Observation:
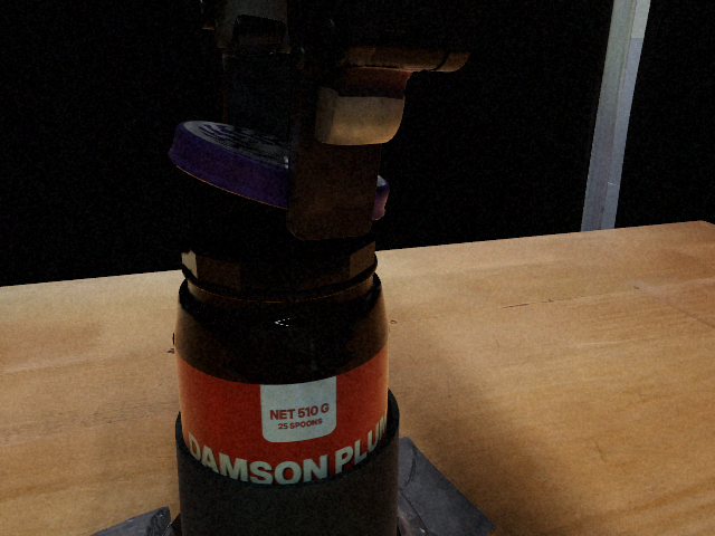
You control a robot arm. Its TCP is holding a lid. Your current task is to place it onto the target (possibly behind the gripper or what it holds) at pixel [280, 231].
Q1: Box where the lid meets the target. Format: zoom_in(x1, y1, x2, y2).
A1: zoom_in(110, 40, 440, 370)
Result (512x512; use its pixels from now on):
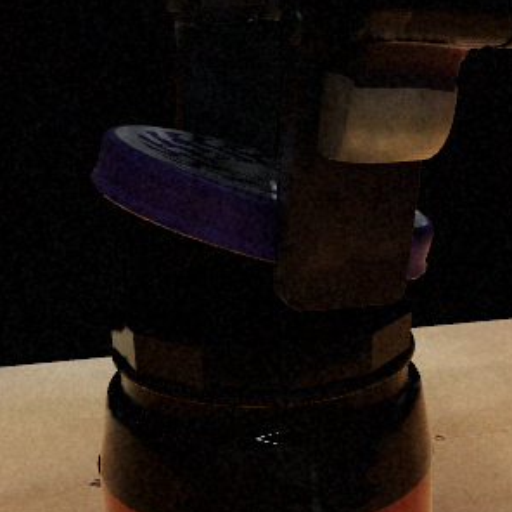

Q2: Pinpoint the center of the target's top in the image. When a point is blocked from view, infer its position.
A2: (264, 296)

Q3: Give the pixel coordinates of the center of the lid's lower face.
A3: (264, 222)

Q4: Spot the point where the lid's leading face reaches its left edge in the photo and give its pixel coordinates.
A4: (92, 175)

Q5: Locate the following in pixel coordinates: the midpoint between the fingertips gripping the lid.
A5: (274, 267)

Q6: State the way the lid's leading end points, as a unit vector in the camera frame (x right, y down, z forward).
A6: [-0.29, 0.91, 0.28]

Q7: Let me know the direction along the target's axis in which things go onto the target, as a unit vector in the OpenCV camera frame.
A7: [-0.02, 0.93, 0.37]

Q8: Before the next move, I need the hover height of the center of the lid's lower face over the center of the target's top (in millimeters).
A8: 14.8 mm

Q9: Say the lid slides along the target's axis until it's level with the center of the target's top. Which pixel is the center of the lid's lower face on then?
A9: (266, 293)

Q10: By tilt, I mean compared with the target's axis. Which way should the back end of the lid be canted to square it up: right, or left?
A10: It should be canted left.

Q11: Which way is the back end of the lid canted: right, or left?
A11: It's canted right.

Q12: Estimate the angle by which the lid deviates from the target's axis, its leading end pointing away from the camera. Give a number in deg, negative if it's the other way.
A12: -2.1

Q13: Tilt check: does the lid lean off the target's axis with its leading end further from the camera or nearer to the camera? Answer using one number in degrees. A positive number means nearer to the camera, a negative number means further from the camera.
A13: 2.1

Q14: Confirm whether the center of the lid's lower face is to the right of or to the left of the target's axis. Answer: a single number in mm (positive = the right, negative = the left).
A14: 0.4
